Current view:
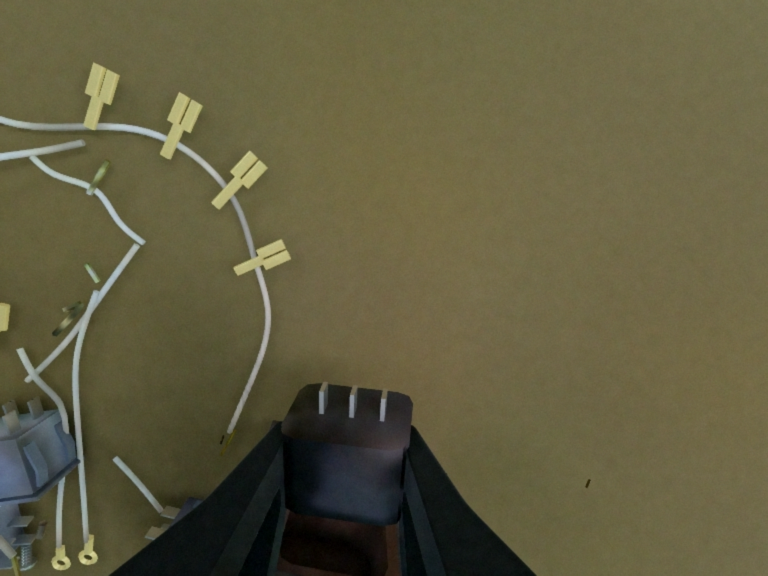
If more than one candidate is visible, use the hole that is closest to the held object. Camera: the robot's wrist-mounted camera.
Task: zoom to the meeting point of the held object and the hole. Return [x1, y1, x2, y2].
[130, 306, 400, 576]
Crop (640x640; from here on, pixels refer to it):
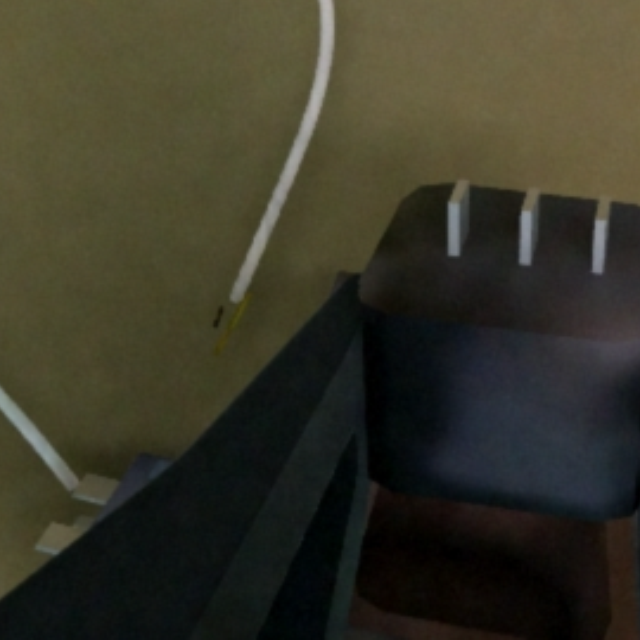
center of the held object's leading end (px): [517, 421]
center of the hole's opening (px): [488, 541]
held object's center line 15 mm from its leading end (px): [521, 305]
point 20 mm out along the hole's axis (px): [532, 409]
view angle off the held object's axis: 44°
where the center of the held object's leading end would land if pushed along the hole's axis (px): [452, 618]
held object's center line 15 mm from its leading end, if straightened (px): [557, 301]
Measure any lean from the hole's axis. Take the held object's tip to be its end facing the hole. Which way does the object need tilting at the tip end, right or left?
Left
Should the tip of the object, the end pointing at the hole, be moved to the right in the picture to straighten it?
No
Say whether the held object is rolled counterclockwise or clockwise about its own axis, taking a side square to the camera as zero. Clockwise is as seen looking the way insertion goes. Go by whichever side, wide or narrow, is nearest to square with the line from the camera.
clockwise
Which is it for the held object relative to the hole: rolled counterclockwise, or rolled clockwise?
clockwise
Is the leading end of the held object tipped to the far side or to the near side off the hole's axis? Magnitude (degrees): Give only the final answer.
8° to the far side
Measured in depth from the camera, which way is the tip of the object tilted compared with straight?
Away from the camera
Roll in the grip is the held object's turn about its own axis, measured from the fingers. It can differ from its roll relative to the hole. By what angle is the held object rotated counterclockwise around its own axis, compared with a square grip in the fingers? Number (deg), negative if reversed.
-9
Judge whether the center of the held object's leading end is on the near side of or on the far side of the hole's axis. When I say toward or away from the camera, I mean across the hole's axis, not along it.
near side
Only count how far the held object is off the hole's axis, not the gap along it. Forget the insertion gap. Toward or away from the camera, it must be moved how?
Away from the camera
